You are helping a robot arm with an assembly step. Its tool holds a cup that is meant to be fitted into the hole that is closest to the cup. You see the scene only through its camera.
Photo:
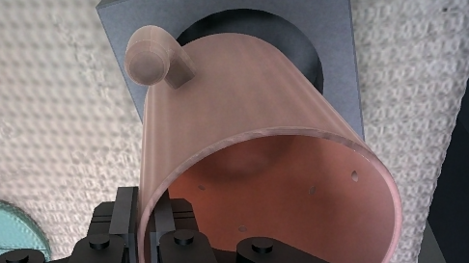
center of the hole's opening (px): (239, 90)
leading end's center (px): (223, 111)
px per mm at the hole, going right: 2.1
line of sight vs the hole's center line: 26 deg
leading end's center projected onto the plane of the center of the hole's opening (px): (224, 102)
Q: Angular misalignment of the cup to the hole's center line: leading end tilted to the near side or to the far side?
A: far side
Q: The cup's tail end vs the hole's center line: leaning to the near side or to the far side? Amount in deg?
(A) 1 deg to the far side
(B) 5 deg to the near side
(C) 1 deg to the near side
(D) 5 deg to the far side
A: B
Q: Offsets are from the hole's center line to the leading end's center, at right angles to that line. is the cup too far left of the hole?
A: yes
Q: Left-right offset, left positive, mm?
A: 7.1 mm
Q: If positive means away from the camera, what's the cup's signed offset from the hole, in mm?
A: +6.8 mm
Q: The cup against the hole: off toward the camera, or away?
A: away
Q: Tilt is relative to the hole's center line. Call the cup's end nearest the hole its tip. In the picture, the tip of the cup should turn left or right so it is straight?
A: right
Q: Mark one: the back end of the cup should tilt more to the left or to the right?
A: left
